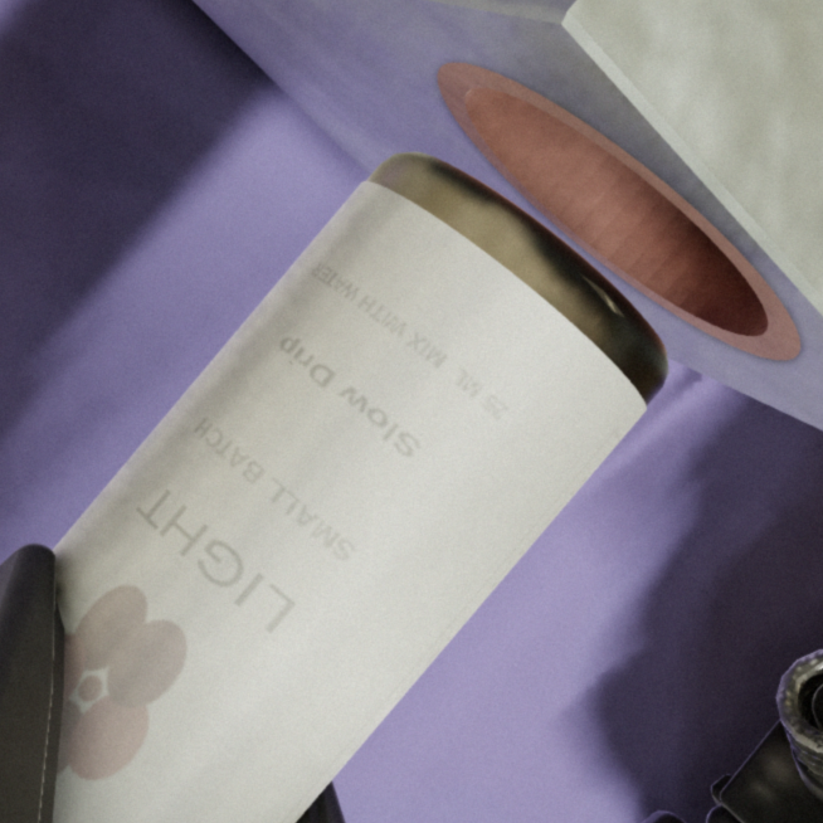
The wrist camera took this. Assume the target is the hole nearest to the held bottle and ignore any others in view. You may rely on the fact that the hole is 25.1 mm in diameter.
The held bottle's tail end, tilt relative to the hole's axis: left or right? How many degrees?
right, 1°
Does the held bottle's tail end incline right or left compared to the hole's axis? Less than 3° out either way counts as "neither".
neither
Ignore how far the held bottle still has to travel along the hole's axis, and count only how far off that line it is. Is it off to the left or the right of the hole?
left
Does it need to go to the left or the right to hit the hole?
right
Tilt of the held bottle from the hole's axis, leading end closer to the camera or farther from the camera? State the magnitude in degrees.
closer, 1°
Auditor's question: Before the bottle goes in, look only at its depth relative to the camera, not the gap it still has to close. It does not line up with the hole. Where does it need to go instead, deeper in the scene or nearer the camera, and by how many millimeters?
Deeper in the scene, 1.0 mm
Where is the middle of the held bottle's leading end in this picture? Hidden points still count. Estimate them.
[536, 253]
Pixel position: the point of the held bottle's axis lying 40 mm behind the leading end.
[150, 709]
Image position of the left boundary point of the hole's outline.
[465, 95]
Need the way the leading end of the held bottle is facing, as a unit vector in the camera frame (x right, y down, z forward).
[0.64, -0.77, -0.03]
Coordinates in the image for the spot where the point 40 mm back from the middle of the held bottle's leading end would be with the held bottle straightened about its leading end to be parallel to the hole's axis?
[142, 704]
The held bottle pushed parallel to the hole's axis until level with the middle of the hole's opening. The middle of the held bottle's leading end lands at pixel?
[590, 192]
